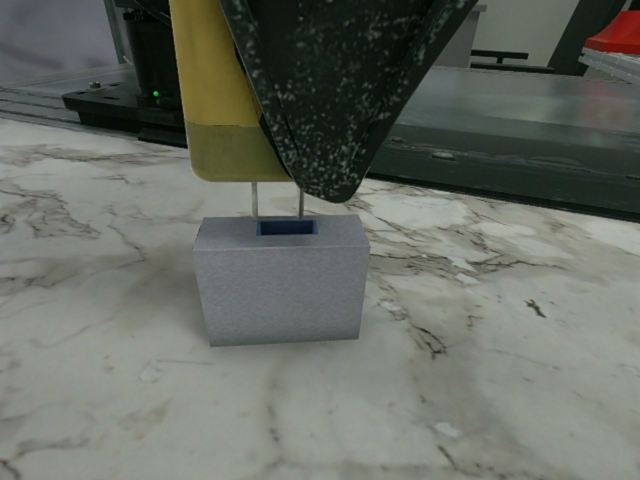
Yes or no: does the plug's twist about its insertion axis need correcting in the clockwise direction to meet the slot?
Yes

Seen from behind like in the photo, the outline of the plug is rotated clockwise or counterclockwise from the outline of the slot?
counterclockwise

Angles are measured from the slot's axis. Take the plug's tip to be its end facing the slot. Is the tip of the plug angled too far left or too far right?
Too far left

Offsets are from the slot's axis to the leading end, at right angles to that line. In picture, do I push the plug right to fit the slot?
Yes

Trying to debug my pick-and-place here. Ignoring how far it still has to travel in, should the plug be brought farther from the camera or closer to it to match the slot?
Closer
